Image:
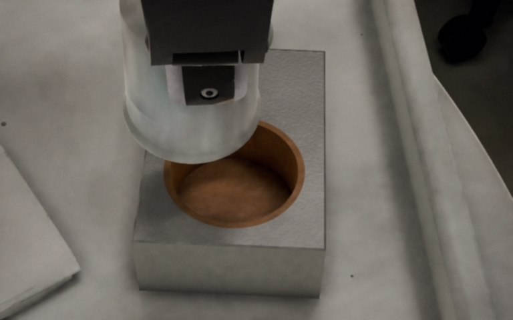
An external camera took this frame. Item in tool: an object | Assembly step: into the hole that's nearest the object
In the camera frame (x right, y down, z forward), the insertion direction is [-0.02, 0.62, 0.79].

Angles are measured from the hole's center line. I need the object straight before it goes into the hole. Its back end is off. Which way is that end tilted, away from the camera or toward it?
Toward the camera.
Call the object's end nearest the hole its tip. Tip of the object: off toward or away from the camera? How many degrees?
Away, 5°
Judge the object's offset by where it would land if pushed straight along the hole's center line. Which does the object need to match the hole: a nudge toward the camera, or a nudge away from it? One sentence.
It needs a nudge away from the camera.
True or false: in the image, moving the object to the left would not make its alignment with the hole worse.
False
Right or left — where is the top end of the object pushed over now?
It is pushed over to the right.
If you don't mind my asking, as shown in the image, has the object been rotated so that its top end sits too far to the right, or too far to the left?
Its top end sits 2° too far to the right.
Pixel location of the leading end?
(192, 108)
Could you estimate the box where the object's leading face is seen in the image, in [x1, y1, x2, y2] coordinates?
[123, 55, 260, 165]
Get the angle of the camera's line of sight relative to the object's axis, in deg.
37°
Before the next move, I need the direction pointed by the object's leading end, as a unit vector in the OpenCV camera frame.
[-0.05, 0.55, 0.83]
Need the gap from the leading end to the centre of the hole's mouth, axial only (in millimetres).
34 mm
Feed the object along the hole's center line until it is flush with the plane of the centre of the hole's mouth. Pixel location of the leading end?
(195, 172)
